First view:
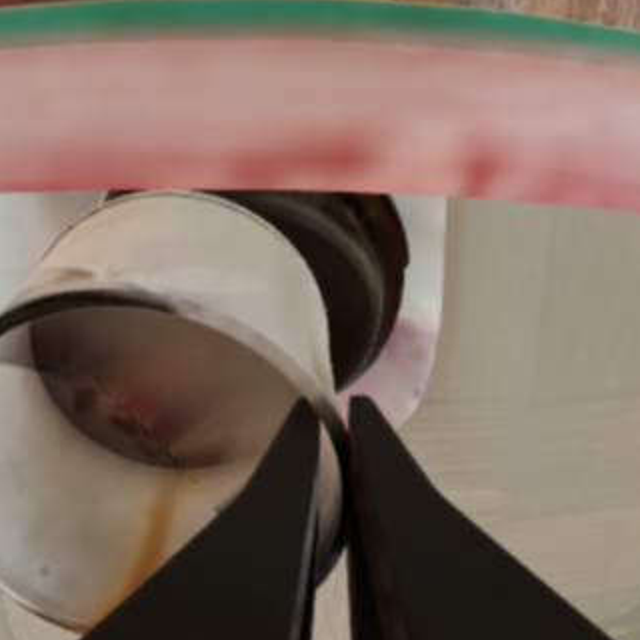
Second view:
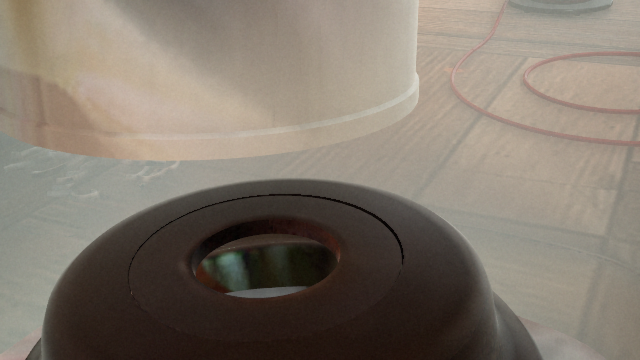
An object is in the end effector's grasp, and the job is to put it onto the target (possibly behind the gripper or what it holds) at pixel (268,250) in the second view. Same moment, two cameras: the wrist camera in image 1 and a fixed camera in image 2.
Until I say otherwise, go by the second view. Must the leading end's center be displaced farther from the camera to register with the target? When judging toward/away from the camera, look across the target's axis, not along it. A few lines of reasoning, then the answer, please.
The second view: leading end at (211, 91), target at (268, 250)
The first view: leading end at (174, 339), target at (243, 325)
Let g be the gap along the axis, d the offset away from the second view's camera, and s the offset to the right in the second view
s ≈ -6.3 mm
In the second view it looks 25.1 mm out along the axis: 0.86 g + 0.51 d + 0.02 s = 25.1
In the first view it looks 3.8 mm out along the axis: 0.48 g - 0.67 d - 0.56 s = 3.8
Solving: g = 20.8 mm, d = 14.5 mm
Final answer: No
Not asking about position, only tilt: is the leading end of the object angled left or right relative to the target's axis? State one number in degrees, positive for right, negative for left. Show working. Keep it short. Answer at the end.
Leading end at (211, 91)
10 mm back along its center line: (207, 25)
If it were straight, that would be at (204, 26)
The difference has a component of 3.3 px right
At about 6.81 px/mm, that's 3.3 / 6.81 = 0.5 mm
Its tail end leans asin(0.5 / 10) = 3° that way, so its leading end points left
Final answer: -3
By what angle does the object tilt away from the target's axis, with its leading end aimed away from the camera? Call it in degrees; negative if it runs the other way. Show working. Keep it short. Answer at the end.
If it were straight, the object would be seen about 72° from end-on
It's seen about 76° from end-on
Its tail end leans 76 - 72 = 4° farther from the camera, so its leading end points closer to the camera
Final answer: -4
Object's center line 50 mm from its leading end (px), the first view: (136, 480)
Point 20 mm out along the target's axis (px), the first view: (240, 370)
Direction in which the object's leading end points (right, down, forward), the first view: [-0.02, -0.33, 0.94]
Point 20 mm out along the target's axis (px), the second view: (258, 125)
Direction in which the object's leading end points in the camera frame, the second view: [0.00, 0.93, 0.36]
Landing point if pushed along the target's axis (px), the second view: (224, 210)
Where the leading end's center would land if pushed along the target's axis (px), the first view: (183, 294)
